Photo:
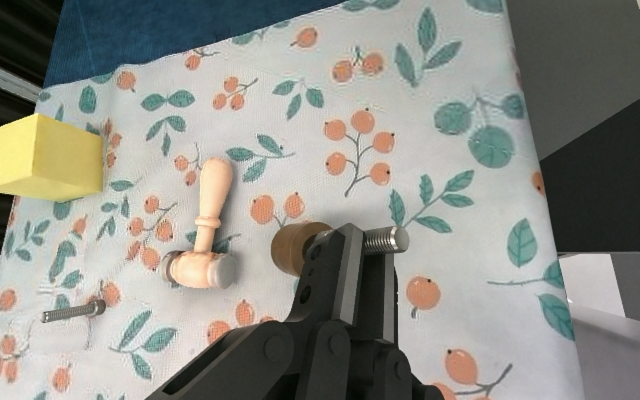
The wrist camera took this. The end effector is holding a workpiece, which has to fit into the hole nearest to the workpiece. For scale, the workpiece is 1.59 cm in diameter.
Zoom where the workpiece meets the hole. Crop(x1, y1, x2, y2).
crop(220, 120, 430, 330)
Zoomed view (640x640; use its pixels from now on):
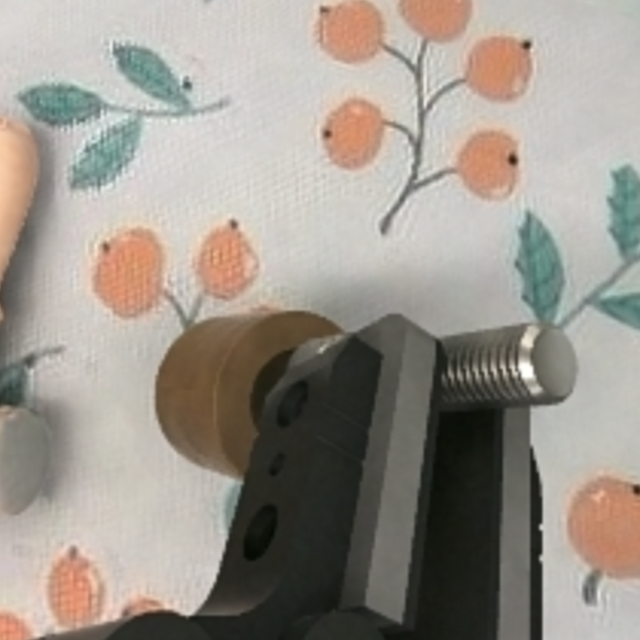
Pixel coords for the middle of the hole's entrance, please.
(298, 401)
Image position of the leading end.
(321, 386)
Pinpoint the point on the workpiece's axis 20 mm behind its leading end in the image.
(396, 378)
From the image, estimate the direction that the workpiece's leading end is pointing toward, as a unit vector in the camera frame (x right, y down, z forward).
[-0.52, 0.21, 0.83]
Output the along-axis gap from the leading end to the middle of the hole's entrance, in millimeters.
23.9
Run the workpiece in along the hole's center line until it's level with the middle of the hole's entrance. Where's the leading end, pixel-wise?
(259, 380)
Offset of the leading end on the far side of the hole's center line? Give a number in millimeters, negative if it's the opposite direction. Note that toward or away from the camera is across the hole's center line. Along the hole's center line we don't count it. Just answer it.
-9.0
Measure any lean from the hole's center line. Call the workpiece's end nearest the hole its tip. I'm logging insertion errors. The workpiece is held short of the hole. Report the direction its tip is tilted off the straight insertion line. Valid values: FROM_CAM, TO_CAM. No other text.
TO_CAM
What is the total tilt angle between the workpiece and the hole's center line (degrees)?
6
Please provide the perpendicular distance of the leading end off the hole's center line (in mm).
9.5
